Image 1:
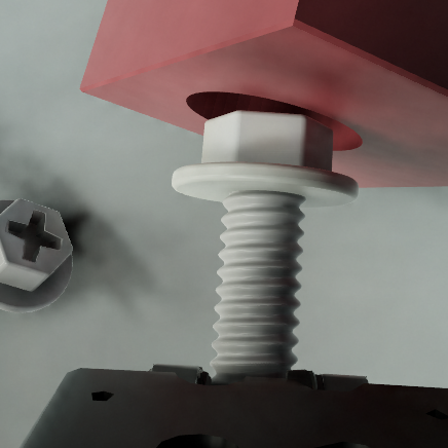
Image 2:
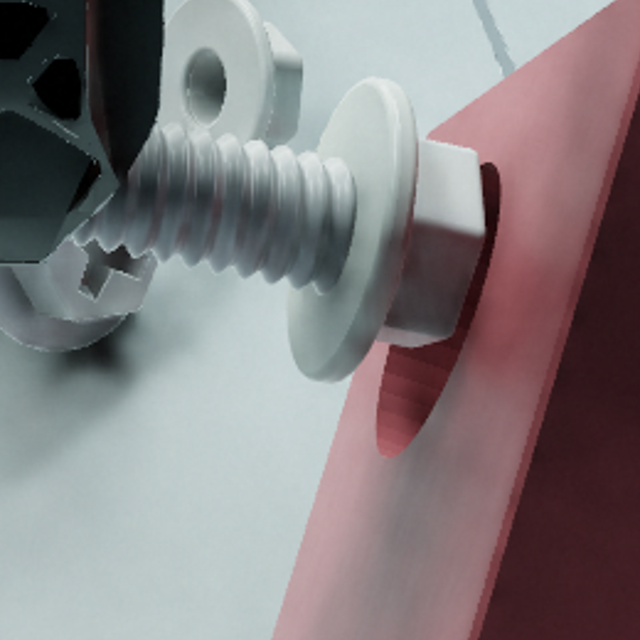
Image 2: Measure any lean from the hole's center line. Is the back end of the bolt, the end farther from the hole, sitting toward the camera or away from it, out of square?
Toward the camera

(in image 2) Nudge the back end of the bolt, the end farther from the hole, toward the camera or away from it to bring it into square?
Away from it

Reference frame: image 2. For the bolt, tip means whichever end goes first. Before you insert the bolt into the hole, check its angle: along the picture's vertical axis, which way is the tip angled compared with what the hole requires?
Up

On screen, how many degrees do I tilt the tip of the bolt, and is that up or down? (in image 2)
8°, down

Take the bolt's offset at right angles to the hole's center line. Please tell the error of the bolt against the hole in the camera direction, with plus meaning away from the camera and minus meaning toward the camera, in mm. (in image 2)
-6 mm

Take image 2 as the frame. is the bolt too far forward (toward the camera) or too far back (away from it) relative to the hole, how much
too far forward, 6 mm

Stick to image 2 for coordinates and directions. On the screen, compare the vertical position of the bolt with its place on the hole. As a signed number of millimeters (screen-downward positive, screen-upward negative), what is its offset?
-7 mm

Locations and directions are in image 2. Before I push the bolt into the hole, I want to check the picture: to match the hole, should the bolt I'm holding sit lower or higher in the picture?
lower
